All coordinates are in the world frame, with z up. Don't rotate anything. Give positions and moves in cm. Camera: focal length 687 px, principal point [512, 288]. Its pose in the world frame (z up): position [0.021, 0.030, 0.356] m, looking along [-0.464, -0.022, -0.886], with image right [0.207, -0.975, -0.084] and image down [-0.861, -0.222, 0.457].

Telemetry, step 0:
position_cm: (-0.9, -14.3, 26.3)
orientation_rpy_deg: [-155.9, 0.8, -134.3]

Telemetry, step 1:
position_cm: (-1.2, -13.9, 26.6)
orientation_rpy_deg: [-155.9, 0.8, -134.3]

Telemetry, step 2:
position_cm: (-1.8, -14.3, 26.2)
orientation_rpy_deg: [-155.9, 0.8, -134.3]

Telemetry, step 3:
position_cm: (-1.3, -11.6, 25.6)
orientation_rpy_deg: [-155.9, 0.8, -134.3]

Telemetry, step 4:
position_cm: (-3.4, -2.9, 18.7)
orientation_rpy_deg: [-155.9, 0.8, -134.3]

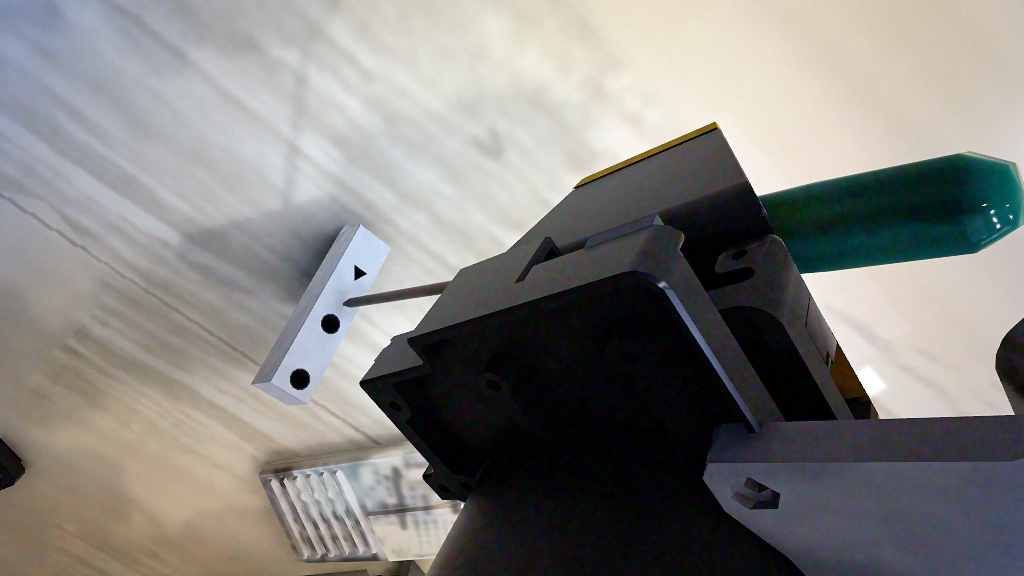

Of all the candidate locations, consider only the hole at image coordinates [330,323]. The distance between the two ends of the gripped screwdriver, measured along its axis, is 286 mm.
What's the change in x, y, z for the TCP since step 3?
(-2.1, 8.7, -6.9)
